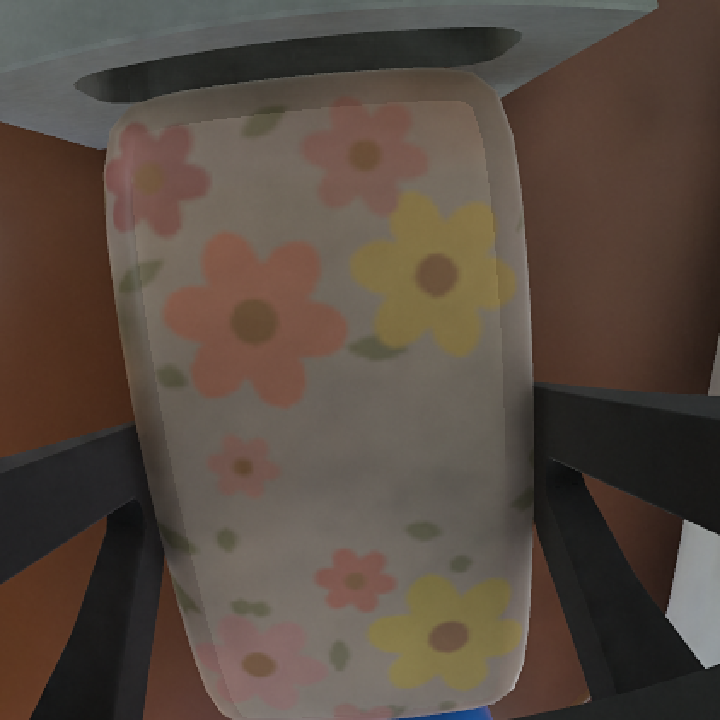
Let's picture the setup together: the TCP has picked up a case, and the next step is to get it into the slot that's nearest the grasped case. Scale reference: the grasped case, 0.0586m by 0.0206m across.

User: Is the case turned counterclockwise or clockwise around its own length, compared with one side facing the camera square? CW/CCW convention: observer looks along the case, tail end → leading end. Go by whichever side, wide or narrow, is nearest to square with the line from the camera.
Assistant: counterclockwise

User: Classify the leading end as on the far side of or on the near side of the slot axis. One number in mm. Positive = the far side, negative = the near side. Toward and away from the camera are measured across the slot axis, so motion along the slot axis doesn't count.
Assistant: 6.0

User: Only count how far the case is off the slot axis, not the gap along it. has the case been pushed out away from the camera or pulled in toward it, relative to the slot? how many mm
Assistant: pushed out away from the camera, 6.0 mm

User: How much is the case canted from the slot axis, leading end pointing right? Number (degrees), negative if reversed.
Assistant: 0.6

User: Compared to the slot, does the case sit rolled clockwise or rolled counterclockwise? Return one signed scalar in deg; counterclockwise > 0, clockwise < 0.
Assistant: 2.0

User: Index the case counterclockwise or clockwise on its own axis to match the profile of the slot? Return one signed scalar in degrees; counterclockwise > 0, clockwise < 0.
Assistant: -2.0

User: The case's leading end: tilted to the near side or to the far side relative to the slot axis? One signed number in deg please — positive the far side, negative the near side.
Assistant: 0.7

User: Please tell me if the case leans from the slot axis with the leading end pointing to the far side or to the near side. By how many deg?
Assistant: far side, 0.7 degrees

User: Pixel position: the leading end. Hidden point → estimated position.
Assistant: [299, 82]

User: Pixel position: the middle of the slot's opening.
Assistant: [298, 61]

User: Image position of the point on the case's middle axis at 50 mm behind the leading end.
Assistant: [334, 418]

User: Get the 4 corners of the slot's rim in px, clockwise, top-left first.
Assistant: [58, 80], [537, 27], [489, 65], [111, 108]

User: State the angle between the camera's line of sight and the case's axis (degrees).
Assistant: 76.5 degrees

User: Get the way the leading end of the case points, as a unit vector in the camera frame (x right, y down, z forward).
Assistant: [-0.10, -0.98, -0.19]

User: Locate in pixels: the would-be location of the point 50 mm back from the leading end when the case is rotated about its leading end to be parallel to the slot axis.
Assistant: [338, 416]

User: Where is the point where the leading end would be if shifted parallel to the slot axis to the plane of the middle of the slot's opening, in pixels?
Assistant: [298, 71]

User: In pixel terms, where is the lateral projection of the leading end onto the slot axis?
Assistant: [299, 72]
